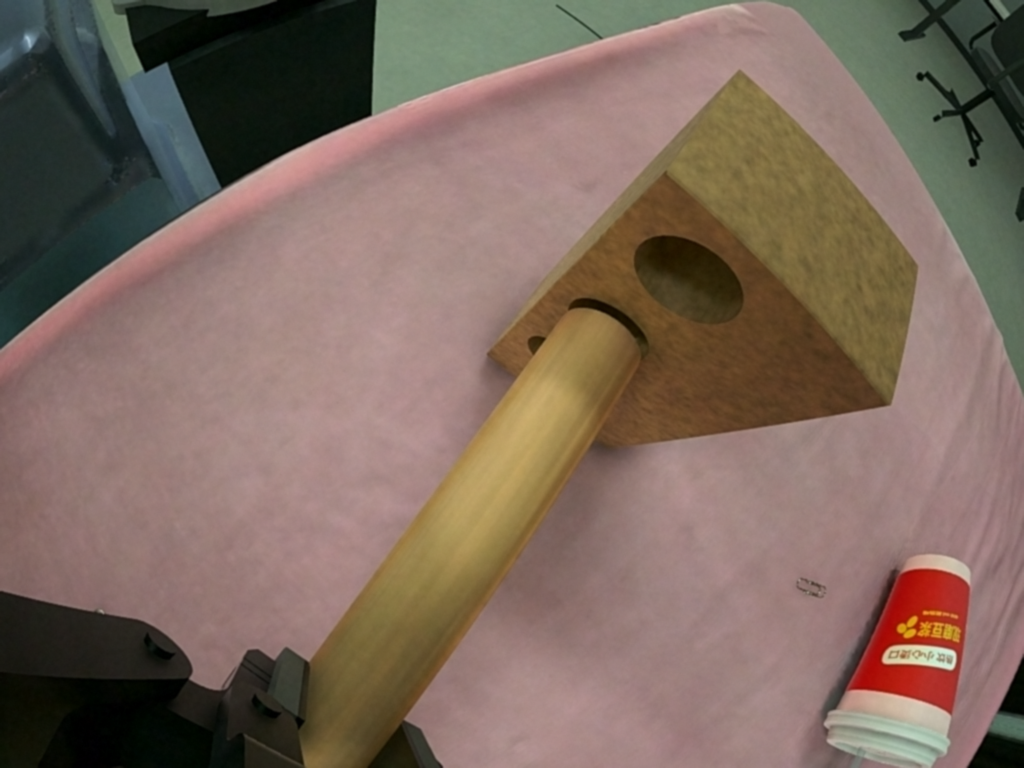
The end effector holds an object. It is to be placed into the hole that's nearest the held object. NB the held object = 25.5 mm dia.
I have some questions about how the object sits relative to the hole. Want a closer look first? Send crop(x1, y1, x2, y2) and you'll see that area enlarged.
crop(360, 290, 730, 660)
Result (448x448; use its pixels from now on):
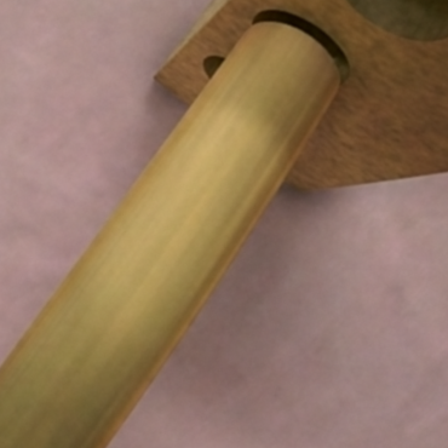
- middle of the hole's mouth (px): (300, 49)
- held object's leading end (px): (292, 59)
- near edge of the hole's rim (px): (315, 25)
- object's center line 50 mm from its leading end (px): (174, 234)
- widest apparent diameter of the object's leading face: 109 px
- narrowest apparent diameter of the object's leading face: 58 px
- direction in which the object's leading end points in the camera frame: [0.55, -0.74, 0.38]
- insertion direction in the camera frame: [0.56, -0.78, 0.29]
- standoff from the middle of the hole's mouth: 3 mm
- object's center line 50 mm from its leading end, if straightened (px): (172, 237)
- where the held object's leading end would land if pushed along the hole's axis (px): (299, 49)
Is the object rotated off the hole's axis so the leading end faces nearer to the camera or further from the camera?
further
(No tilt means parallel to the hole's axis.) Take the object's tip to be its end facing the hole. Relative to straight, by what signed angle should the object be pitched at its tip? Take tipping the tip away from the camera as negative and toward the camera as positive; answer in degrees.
+5°
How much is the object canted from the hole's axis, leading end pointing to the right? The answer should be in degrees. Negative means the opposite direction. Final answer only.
0
